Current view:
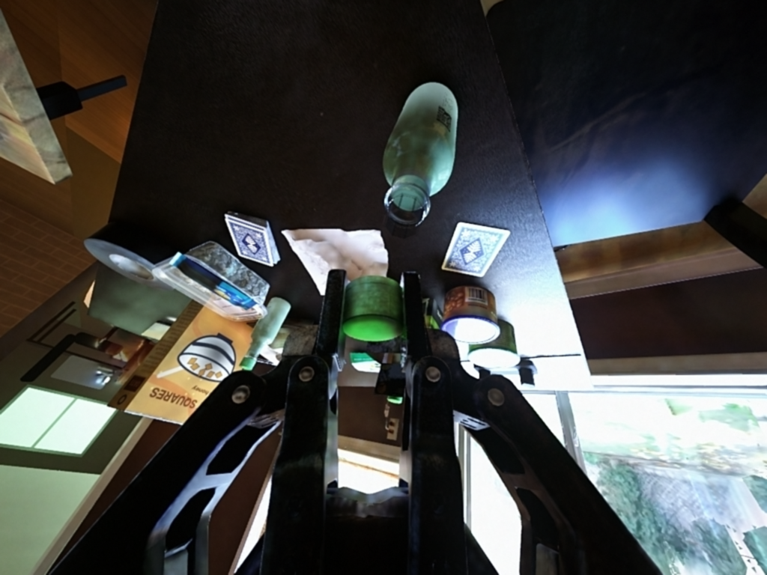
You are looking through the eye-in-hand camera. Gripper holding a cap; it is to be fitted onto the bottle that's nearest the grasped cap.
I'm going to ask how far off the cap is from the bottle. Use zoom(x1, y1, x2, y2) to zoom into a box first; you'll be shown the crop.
zoom(320, 180, 510, 370)
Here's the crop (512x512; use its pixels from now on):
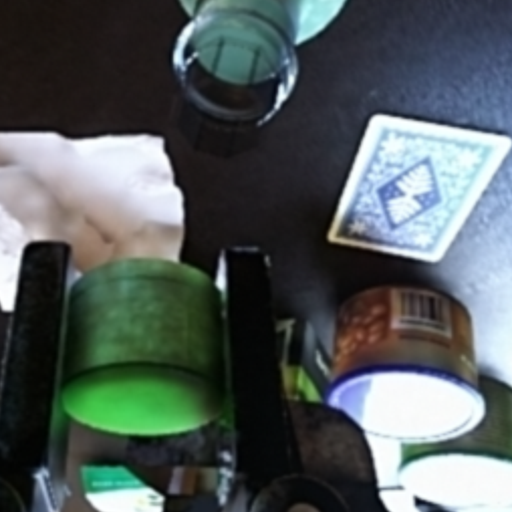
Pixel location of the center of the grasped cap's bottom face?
(146, 303)
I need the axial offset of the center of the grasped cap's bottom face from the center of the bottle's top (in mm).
39.7 mm
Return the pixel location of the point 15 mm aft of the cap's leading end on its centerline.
(143, 387)
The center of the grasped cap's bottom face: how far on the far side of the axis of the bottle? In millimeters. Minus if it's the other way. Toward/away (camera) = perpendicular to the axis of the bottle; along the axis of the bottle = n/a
7.4
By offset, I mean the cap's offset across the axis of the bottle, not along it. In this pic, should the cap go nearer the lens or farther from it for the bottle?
Nearer
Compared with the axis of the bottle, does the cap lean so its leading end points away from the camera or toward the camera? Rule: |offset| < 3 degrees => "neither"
neither
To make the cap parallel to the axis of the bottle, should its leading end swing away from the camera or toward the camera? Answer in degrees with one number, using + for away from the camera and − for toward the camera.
0
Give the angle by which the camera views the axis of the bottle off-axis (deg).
39 degrees
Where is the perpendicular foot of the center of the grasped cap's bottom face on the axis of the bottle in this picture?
(177, 284)
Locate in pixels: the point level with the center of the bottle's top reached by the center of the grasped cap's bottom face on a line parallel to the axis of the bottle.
(192, 146)
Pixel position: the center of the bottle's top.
(219, 123)
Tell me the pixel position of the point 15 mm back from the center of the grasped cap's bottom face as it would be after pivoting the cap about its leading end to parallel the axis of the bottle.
(123, 383)
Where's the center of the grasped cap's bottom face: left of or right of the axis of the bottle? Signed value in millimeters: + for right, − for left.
-4.0
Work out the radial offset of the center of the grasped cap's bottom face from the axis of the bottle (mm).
8.4 mm
